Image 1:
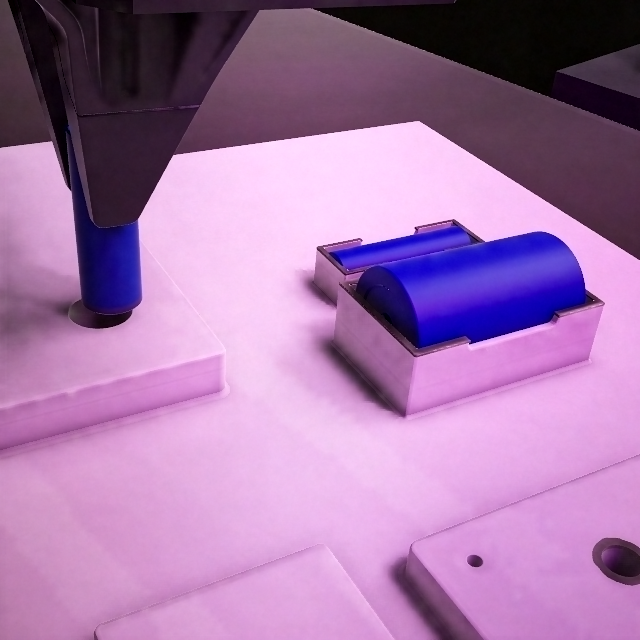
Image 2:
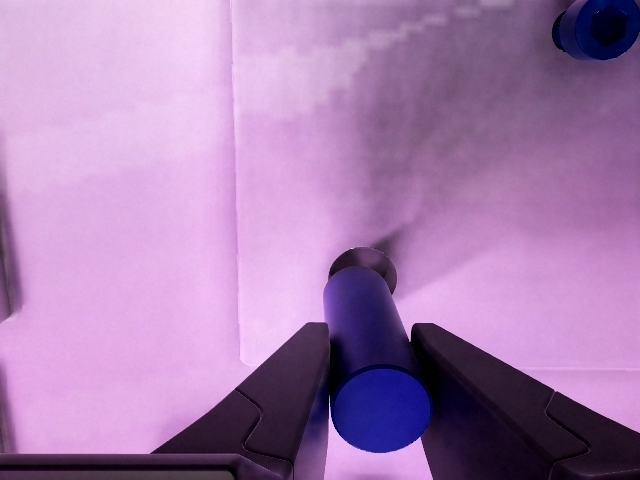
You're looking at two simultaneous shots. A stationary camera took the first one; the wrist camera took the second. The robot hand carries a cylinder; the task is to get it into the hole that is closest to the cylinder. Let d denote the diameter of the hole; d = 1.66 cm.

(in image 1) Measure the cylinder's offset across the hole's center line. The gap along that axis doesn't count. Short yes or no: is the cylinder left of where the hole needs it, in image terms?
No
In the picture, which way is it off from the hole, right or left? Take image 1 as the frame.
right
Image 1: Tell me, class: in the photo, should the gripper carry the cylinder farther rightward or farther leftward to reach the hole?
It should carry it farther leftward.
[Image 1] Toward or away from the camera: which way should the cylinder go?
Away from the camera
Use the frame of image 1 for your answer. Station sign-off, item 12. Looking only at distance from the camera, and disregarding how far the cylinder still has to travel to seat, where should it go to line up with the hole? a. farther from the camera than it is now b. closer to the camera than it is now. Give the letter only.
a
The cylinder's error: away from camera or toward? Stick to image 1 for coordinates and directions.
Toward the camera.
